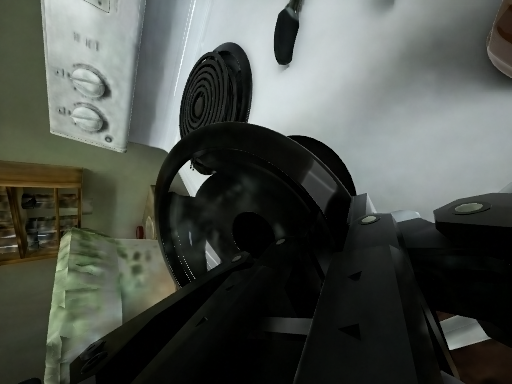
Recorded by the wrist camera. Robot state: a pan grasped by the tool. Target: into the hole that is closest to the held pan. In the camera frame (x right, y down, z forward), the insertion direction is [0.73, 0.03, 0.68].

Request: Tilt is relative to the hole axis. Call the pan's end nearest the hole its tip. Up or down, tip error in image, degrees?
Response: Up 17°

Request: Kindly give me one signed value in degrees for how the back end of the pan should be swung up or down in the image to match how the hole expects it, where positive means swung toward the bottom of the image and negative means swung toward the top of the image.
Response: -17°

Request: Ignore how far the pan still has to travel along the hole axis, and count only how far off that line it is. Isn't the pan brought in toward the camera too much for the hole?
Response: Yes

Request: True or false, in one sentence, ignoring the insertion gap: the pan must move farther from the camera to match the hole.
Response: True, it must move farther from the camera.

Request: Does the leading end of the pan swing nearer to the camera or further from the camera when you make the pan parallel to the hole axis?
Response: nearer

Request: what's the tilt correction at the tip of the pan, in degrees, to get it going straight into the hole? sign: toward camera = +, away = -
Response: +13°

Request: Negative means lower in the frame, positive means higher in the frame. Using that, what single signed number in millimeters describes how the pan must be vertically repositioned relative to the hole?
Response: +27 mm

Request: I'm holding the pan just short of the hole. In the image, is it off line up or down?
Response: down
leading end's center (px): (253,235)
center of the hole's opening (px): (281,207)
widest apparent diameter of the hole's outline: 148 px
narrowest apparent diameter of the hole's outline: 119 px
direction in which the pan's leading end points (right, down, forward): [0.51, -0.22, 0.83]
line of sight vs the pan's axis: 41 degrees
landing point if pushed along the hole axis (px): (293,227)
